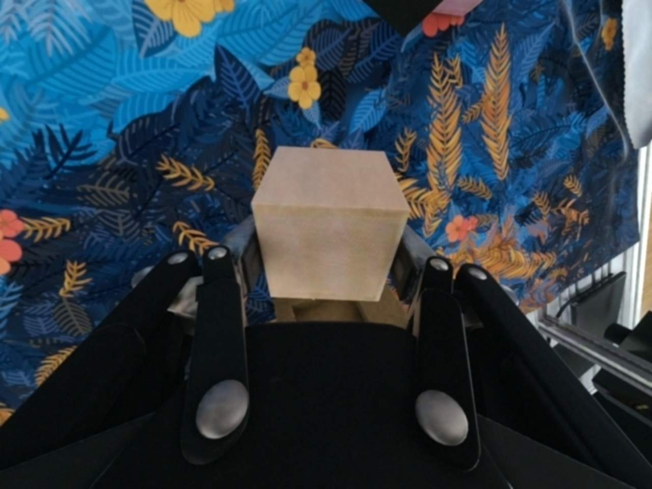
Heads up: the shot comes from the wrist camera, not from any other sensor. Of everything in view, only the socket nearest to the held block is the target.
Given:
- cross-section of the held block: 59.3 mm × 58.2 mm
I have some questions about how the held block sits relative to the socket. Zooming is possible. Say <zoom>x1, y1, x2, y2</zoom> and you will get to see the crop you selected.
<zoom>140, 80, 510, 450</zoom>
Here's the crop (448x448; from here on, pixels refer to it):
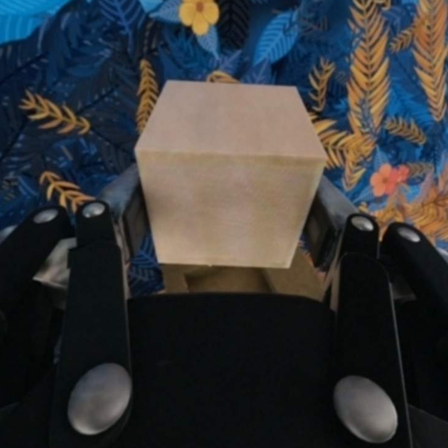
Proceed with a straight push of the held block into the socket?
Not yet. Tilt the held block's rear end 7.0° to the left, pivoting on its leading end. Turn it 19.8° anticlockwise, as seen from its rear end. Then push it straight in.
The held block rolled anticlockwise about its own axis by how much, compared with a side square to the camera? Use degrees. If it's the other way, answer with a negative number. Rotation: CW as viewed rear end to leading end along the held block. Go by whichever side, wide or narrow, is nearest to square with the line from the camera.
1.5
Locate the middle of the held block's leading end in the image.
[224, 219]
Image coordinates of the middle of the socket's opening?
[232, 294]
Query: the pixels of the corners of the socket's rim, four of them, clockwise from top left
[183, 274], [255, 250], [291, 318], [203, 353]
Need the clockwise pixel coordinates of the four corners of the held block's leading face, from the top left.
[176, 181], [274, 186], [289, 268], [157, 263]
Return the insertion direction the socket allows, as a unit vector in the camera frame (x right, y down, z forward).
[0.08, 0.72, 0.69]
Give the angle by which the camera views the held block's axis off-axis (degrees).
43.4°
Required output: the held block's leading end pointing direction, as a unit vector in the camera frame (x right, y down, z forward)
[-0.04, 0.74, 0.68]
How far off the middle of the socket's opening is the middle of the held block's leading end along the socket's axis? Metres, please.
0.0818 m
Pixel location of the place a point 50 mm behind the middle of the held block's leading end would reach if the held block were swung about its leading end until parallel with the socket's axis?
[215, 135]
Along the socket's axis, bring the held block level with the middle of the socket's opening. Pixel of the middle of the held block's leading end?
[233, 293]
